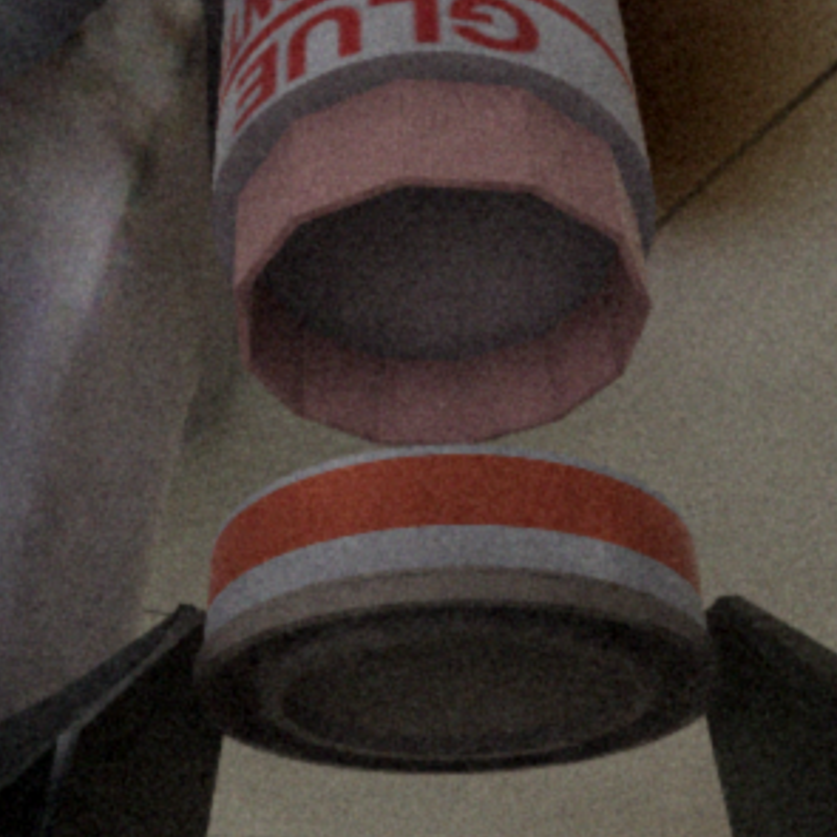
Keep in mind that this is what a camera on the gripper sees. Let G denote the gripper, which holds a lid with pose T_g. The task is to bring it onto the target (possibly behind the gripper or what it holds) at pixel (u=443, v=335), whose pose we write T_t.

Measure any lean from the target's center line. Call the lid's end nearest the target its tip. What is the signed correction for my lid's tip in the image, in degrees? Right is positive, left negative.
-2°

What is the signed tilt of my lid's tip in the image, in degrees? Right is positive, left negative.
2°

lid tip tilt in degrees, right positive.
2

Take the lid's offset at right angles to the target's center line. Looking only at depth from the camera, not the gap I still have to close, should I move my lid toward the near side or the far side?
Toward the near side.

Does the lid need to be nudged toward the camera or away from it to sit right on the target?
Toward it
